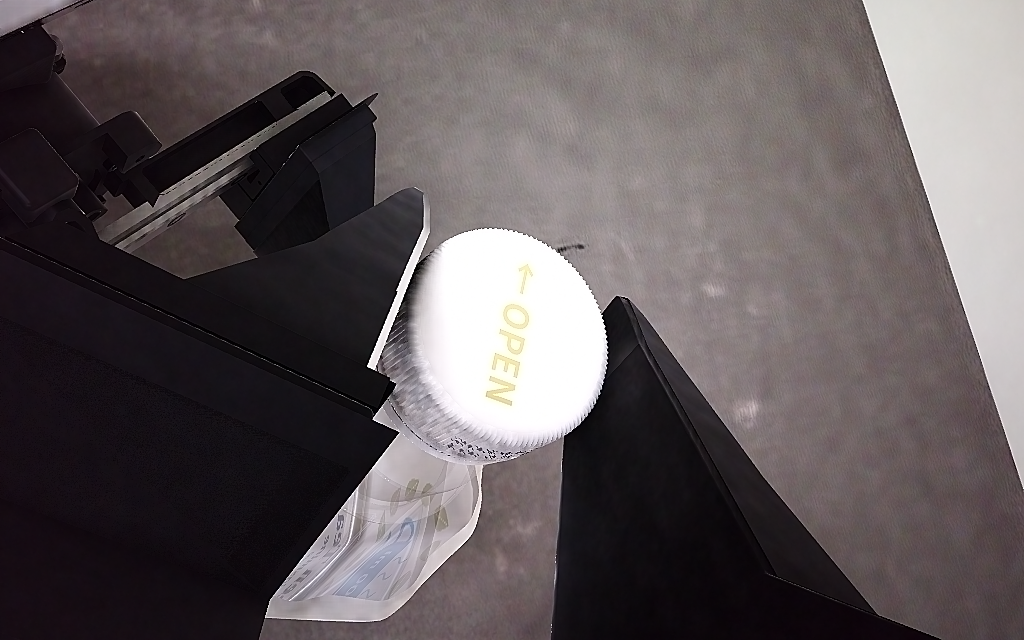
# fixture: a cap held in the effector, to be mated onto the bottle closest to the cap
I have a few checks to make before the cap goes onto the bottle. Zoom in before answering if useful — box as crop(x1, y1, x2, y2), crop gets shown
crop(220, 160, 660, 600)
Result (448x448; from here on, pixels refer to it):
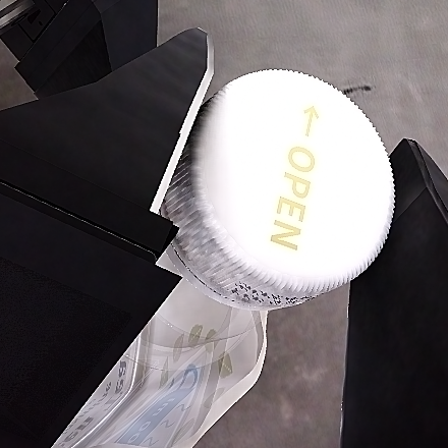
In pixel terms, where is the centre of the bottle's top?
(212, 252)
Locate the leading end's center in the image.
(251, 205)
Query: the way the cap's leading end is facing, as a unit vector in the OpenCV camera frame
[-0.46, 0.30, 0.84]
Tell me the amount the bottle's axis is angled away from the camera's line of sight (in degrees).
26°
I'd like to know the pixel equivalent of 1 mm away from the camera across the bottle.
6.3
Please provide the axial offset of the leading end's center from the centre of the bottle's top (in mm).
5.5 mm
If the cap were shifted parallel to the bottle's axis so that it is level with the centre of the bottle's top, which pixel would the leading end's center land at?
(234, 213)
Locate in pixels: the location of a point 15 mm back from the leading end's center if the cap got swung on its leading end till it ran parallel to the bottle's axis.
(303, 180)
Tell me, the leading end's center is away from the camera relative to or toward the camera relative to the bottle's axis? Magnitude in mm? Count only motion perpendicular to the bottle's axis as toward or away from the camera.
away, 6.0 mm
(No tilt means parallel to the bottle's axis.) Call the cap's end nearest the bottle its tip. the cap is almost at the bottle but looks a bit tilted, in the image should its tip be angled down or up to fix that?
its tip should be angled up.
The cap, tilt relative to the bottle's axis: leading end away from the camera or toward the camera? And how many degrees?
0°
